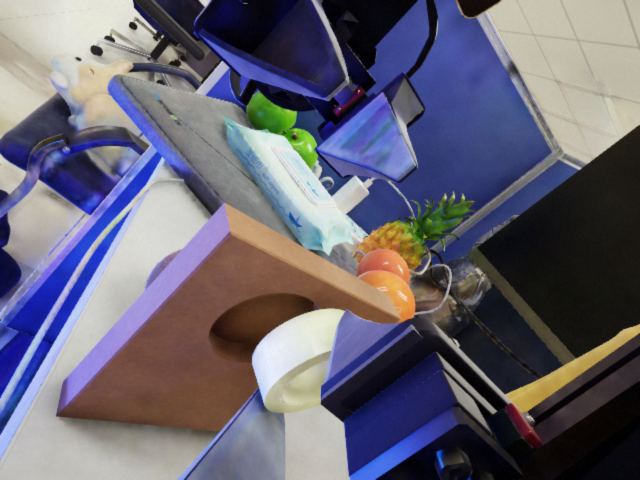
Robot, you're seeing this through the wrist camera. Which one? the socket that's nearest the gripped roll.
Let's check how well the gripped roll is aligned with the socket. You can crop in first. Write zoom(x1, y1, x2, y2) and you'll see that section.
zoom(80, 150, 410, 480)
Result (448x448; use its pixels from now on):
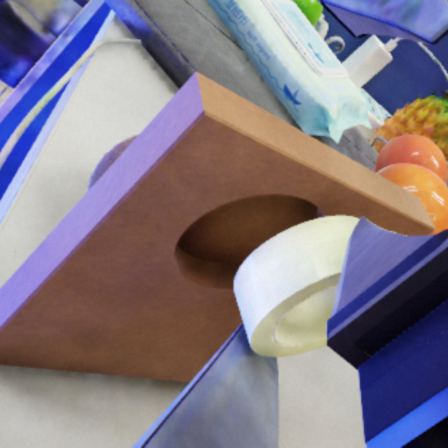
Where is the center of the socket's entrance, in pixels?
(253, 245)
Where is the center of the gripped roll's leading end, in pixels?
(305, 262)
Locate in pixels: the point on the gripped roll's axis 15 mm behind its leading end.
(324, 305)
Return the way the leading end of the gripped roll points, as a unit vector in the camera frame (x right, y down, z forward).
[-0.39, -0.66, 0.64]
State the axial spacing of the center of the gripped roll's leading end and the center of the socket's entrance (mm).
12.3 mm
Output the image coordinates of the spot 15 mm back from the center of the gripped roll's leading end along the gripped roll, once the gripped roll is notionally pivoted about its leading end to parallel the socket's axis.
(319, 305)
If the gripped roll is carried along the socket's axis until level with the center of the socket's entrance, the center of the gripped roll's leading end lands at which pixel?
(295, 230)
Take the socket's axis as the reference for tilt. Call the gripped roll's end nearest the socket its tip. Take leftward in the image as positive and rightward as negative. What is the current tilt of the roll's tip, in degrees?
6°
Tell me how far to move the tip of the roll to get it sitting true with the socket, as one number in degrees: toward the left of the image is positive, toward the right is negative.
-6°
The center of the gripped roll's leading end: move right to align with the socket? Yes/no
No
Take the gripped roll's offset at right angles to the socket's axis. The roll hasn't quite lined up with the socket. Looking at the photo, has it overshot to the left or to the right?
It has overshot to the right.
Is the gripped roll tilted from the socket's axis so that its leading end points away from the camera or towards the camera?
Towards
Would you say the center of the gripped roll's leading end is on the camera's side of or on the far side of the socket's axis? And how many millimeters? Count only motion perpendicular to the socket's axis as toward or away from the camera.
Camera's side, 0.8 mm
